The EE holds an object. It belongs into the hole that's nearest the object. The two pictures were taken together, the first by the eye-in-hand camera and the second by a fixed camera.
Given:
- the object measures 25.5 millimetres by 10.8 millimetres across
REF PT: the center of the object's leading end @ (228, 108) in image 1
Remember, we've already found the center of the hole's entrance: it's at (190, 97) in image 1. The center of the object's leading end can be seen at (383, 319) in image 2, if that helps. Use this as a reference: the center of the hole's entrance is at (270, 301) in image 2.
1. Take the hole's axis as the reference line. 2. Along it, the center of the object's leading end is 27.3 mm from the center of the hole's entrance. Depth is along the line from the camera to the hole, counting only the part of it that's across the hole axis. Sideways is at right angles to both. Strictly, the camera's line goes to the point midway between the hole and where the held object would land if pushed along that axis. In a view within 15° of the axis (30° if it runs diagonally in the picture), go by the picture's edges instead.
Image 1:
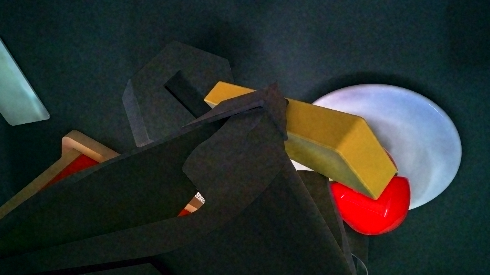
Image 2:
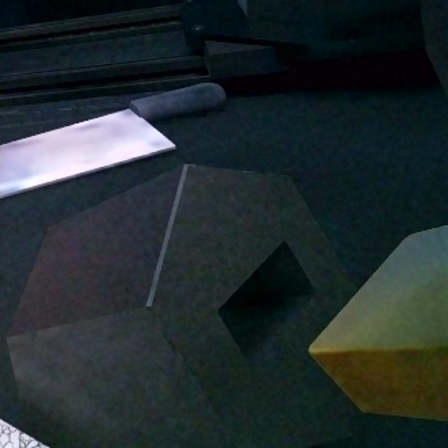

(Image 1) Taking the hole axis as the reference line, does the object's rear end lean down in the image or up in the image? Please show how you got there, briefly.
Leading end at (228, 108)
50 mm back along its center line: (303, 136)
If it were straight, that would be at (288, 81)
The difference has a component of 56.1 px down in the image
At about 3.12 px/mm, that's 56.1 / 3.12 = 18.0 mm
Its rear end leans asin(18.0 / 50) = 21° that way, so its leading end points up in the image
Answer: Down
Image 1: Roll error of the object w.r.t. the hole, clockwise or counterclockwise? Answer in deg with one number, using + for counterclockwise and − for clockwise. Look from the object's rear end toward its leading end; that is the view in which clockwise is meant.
+7
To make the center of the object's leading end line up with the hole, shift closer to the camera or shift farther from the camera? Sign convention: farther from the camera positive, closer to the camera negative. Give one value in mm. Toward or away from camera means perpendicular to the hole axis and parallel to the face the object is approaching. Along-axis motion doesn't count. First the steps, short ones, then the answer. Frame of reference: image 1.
Image 1: leading end at (228, 108), hole at (190, 97)
Image 2: leading end at (383, 319), hole at (270, 301)
Let g be the gap along the axis, d the offset away from image 1's camera, and s the offset downward in image 1
s ≈ 13.8 mm
In image 1 it looks 10.3 mm out along the axis: 0.33 g + 0.94 d - 0.11 s = 10.3
In image 2 it looks 13.9 mm out along the axis: 0.8 g + 0.11 d - 0.59 s = 13.9
Solving: g = 27.1 mm, d = 3.0 mm
Answer: -3.0
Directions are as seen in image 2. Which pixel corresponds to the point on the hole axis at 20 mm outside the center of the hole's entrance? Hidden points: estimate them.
(372, 282)
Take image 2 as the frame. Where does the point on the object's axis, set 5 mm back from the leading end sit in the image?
(411, 317)
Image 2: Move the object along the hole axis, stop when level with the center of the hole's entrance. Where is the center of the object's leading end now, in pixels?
(232, 339)
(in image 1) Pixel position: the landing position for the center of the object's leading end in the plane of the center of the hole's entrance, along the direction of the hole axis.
(209, 117)
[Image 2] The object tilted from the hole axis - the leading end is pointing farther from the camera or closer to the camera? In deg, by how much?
Farther, 21°
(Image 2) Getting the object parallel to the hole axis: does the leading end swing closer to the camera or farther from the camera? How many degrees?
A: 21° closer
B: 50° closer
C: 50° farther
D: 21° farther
A
